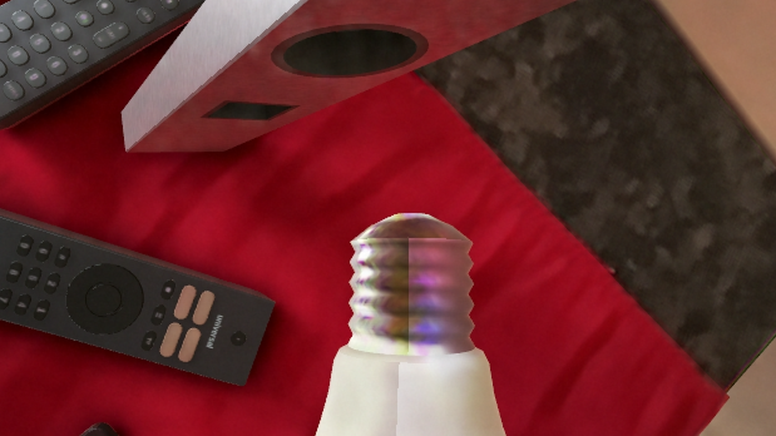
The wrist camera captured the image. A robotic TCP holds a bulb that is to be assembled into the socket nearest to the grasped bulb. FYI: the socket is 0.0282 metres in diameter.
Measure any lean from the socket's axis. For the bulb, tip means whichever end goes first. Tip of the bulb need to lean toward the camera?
Yes
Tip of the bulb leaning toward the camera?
No
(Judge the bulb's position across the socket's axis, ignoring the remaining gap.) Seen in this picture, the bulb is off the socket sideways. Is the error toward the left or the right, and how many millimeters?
Toward the right, 10 mm
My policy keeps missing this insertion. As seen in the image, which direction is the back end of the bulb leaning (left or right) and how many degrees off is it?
Left, 6 degrees
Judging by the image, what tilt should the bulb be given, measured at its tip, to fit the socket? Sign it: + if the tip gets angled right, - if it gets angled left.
-6°
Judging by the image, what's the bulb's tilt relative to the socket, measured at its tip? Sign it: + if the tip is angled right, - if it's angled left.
6°
